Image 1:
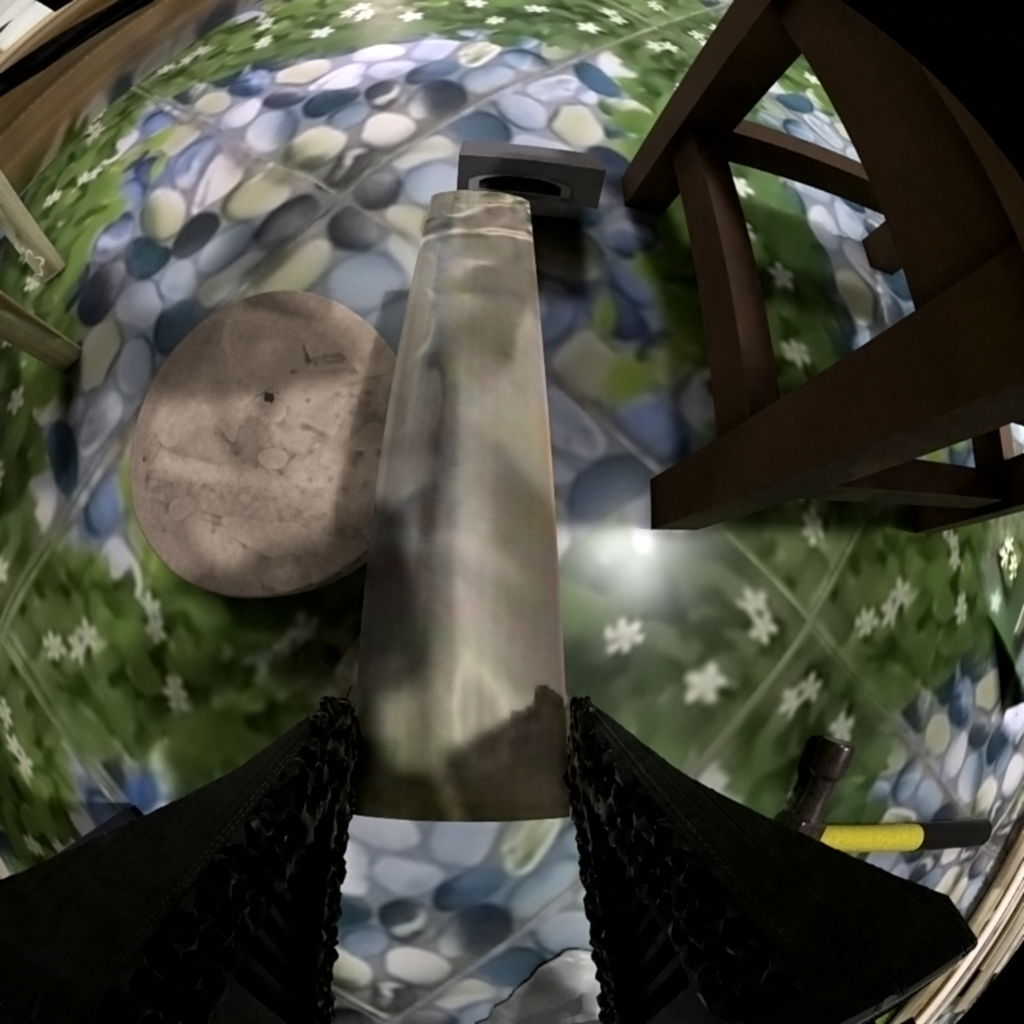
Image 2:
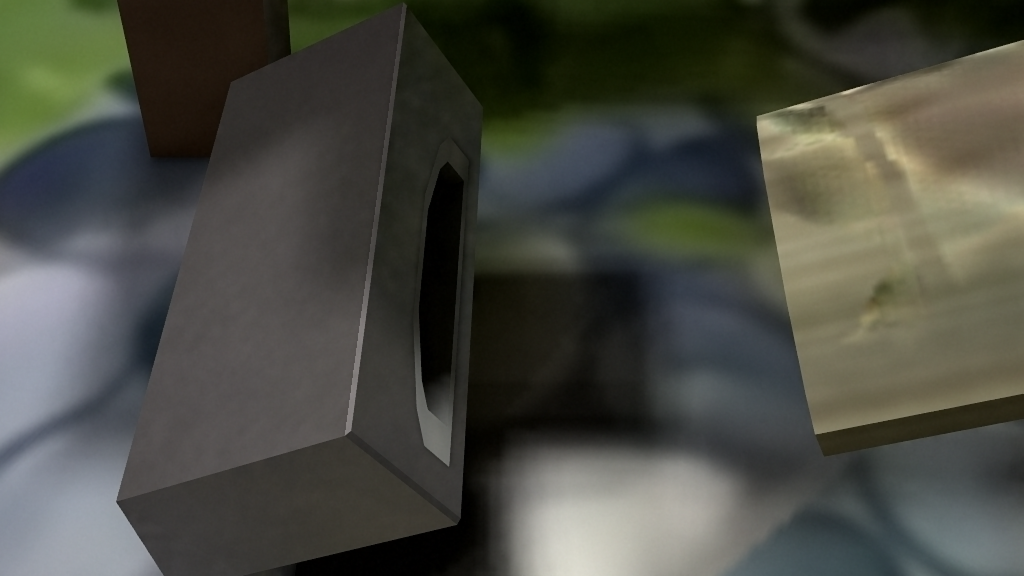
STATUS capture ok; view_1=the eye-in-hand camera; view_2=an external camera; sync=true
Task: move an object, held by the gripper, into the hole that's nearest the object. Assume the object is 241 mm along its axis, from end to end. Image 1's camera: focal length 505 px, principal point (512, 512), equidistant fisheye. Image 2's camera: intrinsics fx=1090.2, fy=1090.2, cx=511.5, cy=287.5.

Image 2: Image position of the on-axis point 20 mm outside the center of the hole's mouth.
(560, 234)
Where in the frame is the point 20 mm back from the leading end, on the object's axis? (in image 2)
(969, 212)
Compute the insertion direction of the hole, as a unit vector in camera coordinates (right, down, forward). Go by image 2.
[-0.88, 0.29, 0.39]
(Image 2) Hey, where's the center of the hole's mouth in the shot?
(440, 275)
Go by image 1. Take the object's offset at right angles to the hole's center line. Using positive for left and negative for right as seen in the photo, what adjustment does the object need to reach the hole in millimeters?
-20.9 mm
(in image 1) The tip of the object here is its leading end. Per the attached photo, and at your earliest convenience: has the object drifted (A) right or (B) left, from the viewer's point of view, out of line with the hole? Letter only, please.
B
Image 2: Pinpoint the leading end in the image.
(783, 258)
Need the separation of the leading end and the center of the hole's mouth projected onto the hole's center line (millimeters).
51.4 mm
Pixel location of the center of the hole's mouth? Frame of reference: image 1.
(520, 184)
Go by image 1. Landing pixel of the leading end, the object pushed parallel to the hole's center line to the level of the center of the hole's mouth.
(482, 170)
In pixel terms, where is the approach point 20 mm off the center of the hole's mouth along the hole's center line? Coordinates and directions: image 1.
(522, 195)
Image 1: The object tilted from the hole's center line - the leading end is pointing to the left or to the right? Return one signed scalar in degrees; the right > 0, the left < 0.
0.4
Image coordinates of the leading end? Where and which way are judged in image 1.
(480, 198)
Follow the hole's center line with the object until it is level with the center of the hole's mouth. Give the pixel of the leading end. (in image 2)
(401, 375)
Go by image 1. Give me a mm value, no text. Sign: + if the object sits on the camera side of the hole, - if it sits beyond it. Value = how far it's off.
9.8
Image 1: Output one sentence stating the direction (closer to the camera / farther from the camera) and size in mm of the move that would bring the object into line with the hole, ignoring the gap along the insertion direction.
Move it 9.8 mm farther from the camera.
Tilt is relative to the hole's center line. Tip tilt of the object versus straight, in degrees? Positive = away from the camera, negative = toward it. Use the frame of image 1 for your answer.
-5.6°
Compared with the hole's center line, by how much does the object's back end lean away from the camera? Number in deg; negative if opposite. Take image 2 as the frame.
4.3
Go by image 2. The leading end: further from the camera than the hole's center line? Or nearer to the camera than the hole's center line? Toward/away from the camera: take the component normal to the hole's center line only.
nearer
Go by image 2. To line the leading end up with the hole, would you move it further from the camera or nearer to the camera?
further
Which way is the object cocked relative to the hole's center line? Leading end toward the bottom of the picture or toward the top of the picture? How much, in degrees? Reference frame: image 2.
up, 3.5°
